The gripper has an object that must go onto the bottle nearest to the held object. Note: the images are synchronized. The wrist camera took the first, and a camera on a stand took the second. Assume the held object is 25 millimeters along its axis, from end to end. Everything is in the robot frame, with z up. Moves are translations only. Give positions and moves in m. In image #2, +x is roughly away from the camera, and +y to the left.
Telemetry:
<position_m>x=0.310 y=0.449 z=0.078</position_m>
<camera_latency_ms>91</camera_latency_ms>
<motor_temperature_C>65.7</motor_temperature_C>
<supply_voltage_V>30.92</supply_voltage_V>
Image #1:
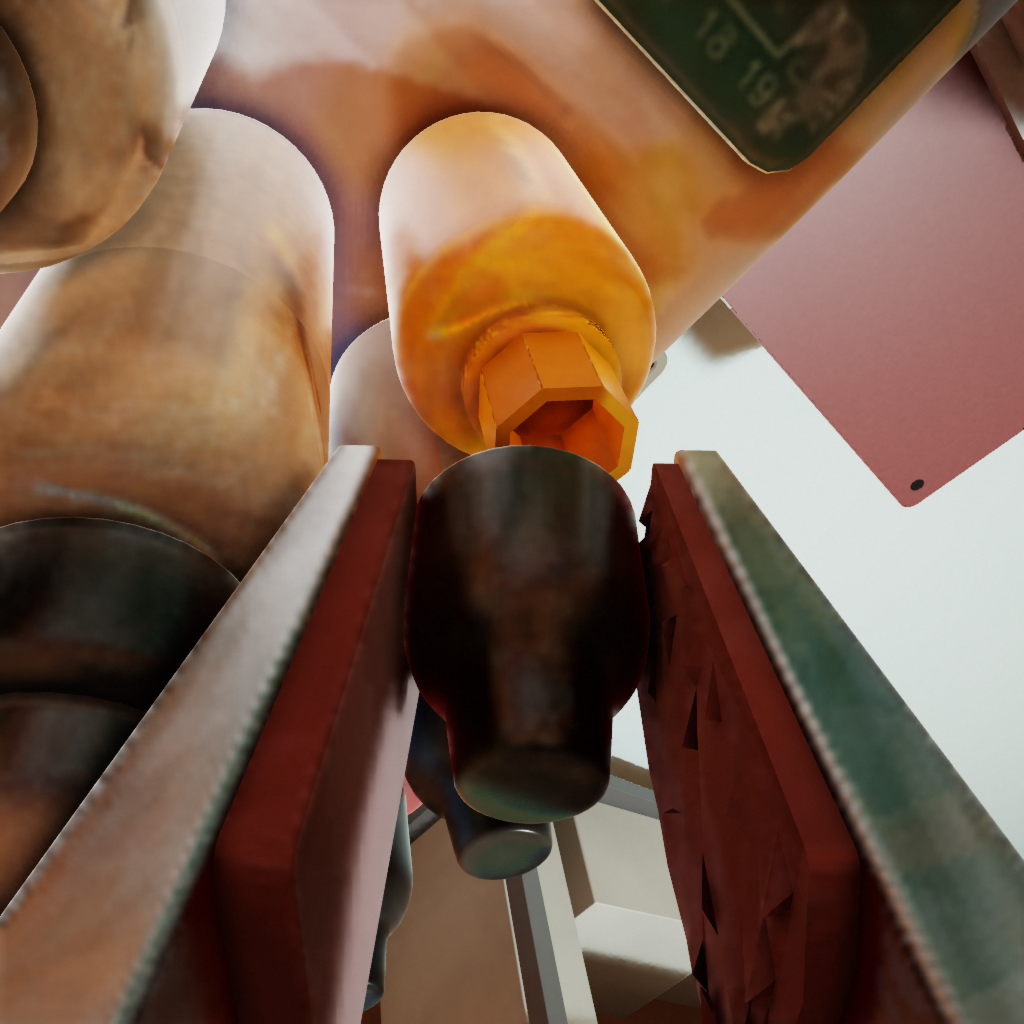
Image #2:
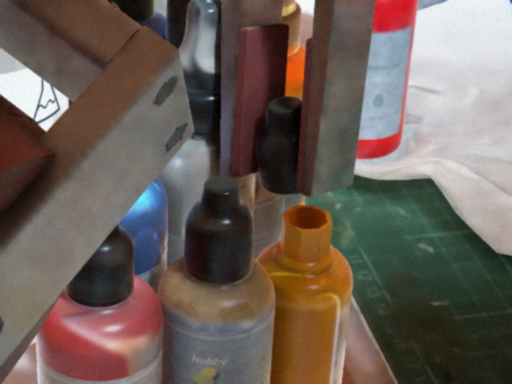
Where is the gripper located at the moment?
x=0.310 y=0.449 z=0.078
